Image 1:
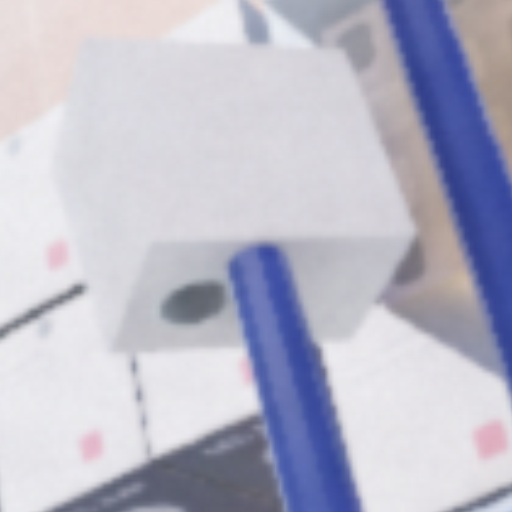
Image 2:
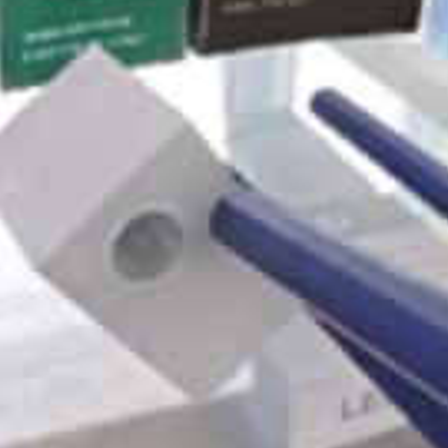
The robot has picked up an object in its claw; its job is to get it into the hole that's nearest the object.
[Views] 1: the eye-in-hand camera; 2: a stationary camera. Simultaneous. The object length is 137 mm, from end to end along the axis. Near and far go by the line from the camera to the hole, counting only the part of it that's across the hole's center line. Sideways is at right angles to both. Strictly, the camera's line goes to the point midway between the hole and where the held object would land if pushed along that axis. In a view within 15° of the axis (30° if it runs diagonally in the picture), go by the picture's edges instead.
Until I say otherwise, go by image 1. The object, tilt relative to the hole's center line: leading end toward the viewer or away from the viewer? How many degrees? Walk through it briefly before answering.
Leading end at (257, 266)
30 mm back along its center line: (310, 460)
If it were straight, that would be at (330, 473)
The difference has a component of 15.2 px toward the viewer
At about 3.61 px/mm, that's 15.2 / 3.61 = 4.2 mm
Its tail end leans asin(4.2 / 30) = 8° that way, so its leading end points away from the viewer
So: Away, 8°
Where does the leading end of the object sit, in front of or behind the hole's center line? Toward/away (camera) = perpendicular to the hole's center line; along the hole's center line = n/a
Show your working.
Image 1: leading end at (257, 266), hole at (195, 303)
Image 2: leading end at (237, 218), hole at (148, 247)
Let g be the gap along the axis, d the offset away from image 1's camera, and s the offset to the right in image 1
s ≈ 9.0 mm
In image 1 it looks -2.0 mm out along the axis: 0.84 g + 0.54 d - 0.02 s = -2.0
In image 2 it looks 10.2 mm across the axis (right is positive): -0.87 d + 0.5 s = 10.2
Solving: g = 2.0 mm, d = -6.6 mm
So: In front
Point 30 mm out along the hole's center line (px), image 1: (262, 503)
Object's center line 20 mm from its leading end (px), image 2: (333, 277)
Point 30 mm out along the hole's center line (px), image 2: (282, 394)
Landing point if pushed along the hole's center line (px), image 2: (229, 211)
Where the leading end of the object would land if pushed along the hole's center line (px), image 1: (252, 253)
